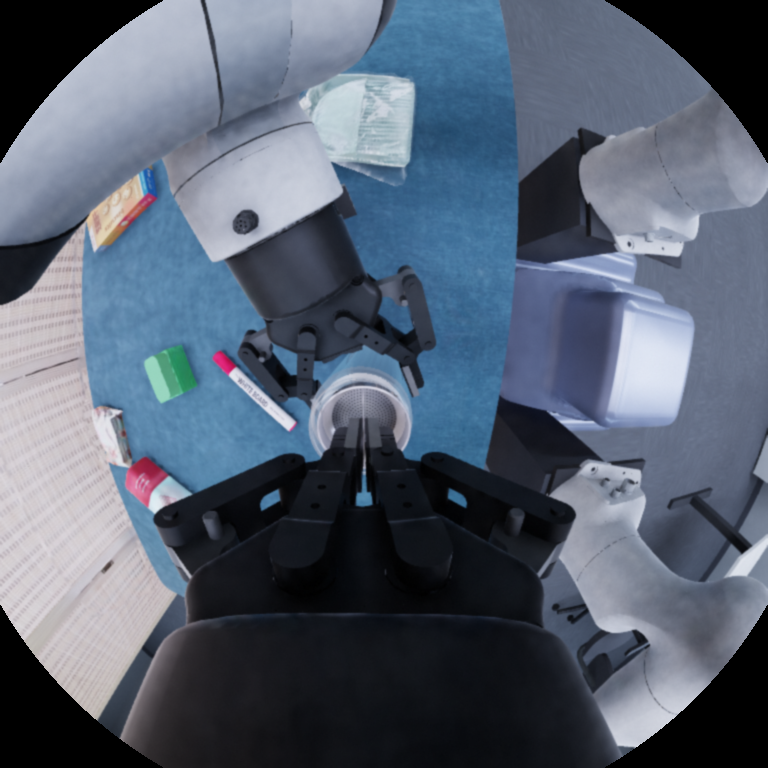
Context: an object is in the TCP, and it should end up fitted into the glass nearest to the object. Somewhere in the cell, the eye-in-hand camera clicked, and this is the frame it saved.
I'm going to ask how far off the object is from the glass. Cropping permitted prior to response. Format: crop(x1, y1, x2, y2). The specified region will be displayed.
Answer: crop(280, 280, 490, 490)
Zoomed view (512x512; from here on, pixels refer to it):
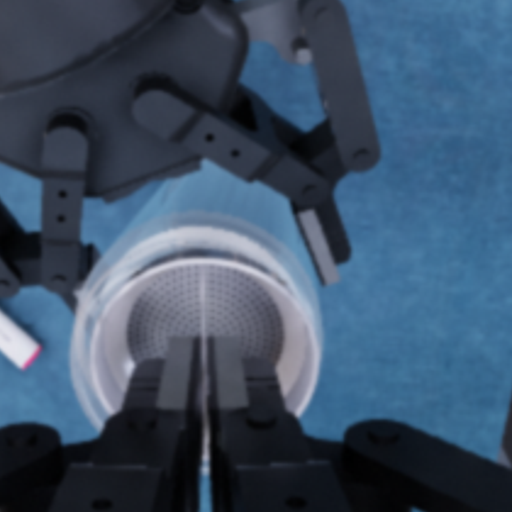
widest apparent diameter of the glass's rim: 219 px
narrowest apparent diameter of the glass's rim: 194 px
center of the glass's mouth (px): (187, 373)

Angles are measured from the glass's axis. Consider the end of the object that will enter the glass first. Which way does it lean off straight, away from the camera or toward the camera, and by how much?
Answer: Toward the camera, 3°

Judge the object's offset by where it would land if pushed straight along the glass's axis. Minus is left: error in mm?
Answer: 2 mm

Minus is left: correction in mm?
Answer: -2 mm
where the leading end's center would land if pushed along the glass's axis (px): (207, 328)
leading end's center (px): (205, 337)
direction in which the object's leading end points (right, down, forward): [-0.04, -0.34, 0.94]
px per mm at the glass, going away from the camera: 3.6

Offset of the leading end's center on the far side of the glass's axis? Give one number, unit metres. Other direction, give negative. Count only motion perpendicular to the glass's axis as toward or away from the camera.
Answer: -0.013

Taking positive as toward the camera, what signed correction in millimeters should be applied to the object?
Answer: -13 mm
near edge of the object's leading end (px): (228, 256)
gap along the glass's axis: 0.006 m
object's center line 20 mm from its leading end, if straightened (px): (195, 373)

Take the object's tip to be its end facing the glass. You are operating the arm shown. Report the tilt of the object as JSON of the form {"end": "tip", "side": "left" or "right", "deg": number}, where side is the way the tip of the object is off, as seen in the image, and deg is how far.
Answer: {"end": "tip", "side": "left", "deg": 5}

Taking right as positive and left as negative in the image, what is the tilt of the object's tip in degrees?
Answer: -5°
